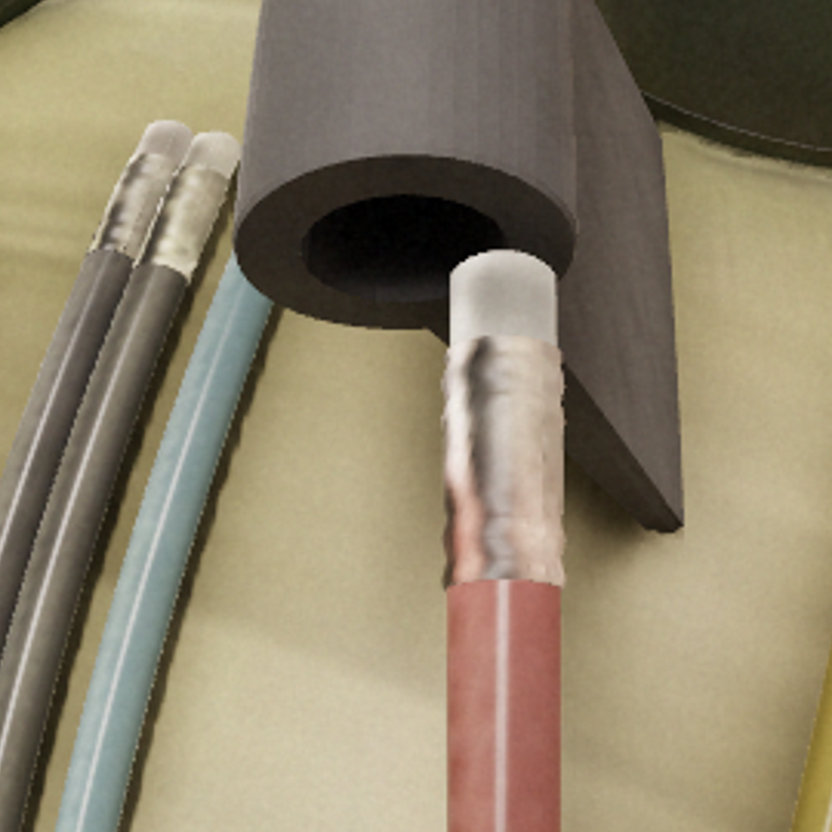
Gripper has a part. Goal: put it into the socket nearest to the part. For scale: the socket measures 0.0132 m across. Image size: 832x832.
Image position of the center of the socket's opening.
[404, 251]
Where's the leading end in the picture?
[503, 267]
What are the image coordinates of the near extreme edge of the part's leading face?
[505, 244]
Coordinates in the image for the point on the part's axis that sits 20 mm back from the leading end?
[503, 546]
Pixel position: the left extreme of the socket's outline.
[300, 256]
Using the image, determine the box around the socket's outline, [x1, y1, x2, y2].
[301, 195, 508, 301]
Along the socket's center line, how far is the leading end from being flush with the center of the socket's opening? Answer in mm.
1 mm
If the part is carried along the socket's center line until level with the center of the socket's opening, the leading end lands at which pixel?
[503, 253]
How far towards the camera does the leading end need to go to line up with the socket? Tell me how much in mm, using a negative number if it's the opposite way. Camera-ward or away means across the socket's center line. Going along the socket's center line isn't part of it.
0
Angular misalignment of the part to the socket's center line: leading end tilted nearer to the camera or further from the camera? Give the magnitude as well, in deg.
6° nearer
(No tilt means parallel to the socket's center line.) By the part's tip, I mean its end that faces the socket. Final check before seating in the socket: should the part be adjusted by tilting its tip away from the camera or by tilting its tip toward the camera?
It should be adjusted by tilting its tip 6° away from the camera.
